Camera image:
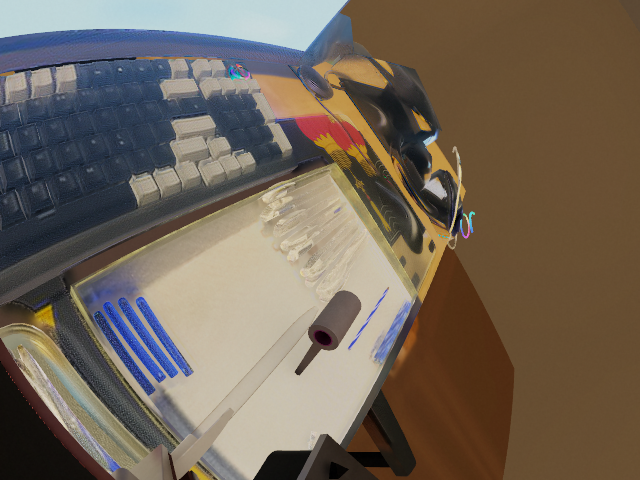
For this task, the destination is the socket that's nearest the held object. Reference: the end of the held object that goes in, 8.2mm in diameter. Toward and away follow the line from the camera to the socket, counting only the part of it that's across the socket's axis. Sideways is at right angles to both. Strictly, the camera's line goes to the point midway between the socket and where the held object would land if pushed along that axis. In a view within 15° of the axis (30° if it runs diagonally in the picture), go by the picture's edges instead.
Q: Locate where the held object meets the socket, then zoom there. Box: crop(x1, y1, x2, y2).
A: crop(240, 220, 390, 370)
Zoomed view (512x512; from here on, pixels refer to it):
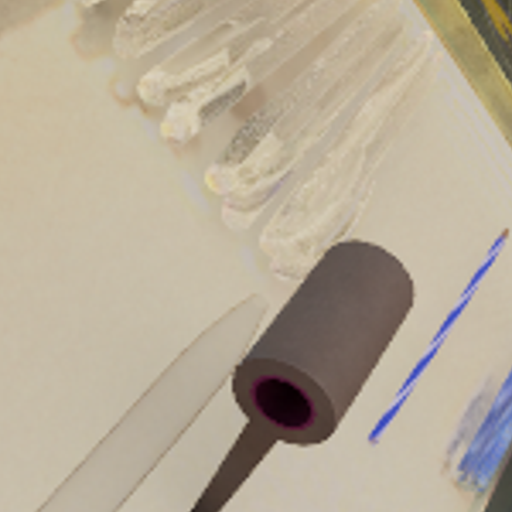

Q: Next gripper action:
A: Swing the held object's back end 6° toward the camera, pivoting on its leading end. Shift the held object 14 mm right and 21 mm away from the camera. Then guide it straight in.
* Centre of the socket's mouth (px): [282, 403]
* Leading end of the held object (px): [260, 301]
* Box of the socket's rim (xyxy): [254, 379, 311, 426]
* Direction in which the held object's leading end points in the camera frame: [0.51, -0.47, 0.72]
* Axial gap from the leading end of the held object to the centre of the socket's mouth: 2 mm
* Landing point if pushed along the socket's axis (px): [265, 294]
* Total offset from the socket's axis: 26 mm
